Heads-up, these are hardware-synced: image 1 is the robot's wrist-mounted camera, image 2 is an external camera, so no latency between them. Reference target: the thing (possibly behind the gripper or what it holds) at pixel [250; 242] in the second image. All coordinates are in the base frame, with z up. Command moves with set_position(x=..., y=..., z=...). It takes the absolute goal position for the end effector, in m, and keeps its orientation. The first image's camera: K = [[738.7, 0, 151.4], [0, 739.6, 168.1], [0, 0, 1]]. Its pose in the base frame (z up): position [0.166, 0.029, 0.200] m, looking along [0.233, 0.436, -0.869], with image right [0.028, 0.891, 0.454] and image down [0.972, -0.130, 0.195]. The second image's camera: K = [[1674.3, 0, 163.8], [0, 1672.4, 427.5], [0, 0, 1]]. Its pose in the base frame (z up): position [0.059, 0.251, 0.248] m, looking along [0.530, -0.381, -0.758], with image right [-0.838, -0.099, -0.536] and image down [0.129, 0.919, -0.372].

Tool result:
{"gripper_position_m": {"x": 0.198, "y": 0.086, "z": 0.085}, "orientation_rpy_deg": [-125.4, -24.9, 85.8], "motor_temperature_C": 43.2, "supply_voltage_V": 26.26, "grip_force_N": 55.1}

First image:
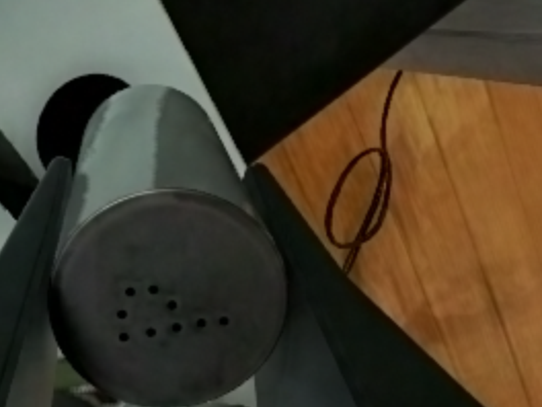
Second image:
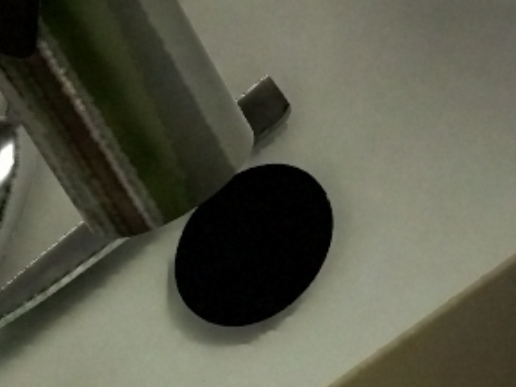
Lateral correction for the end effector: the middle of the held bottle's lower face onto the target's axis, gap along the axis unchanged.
set_position(x=0.198, y=0.084, z=0.085)
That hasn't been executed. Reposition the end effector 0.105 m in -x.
set_position(x=0.093, y=0.086, z=0.085)
